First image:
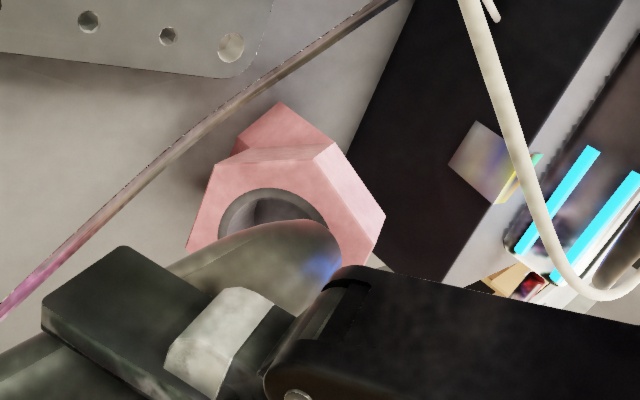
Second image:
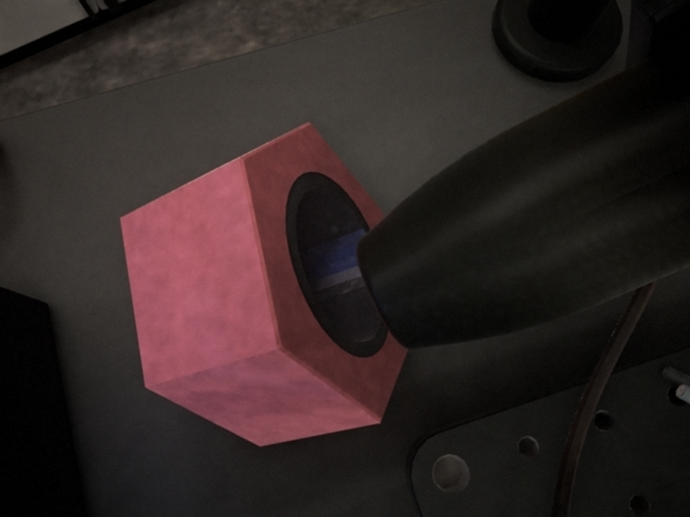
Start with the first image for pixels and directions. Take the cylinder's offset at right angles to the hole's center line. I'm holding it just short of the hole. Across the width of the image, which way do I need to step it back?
To the left.
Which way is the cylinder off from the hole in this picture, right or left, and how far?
Right, 20 mm
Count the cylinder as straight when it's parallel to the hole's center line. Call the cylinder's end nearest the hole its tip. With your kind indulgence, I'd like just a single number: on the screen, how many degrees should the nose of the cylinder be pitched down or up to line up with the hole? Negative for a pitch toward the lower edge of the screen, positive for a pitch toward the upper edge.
-3.4°
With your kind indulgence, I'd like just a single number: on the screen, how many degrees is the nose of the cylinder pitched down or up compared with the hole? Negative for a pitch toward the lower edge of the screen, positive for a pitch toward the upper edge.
+3.4°
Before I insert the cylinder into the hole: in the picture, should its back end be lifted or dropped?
Lifted
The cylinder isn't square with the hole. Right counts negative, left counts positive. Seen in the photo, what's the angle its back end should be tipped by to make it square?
-16.6°
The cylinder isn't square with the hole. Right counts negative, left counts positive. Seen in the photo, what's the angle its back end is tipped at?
16.6°
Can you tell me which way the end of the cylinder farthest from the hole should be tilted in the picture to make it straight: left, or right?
Right
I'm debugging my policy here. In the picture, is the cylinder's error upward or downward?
Upward
